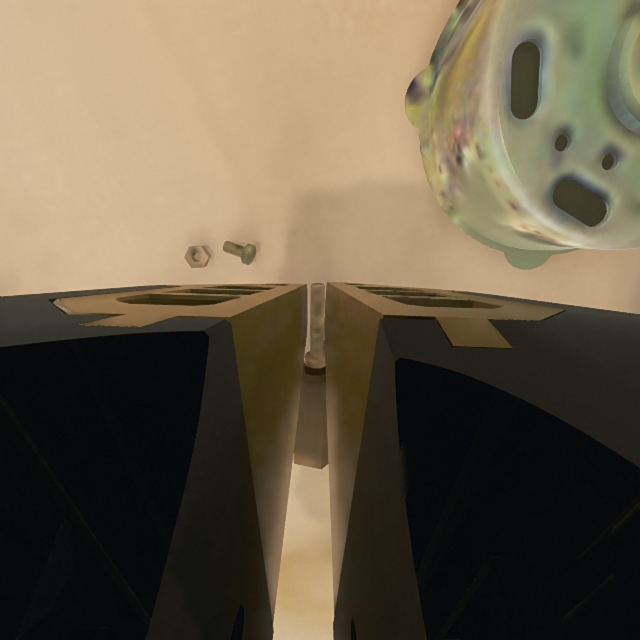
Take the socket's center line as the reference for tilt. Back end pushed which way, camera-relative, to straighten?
Away from the camera.
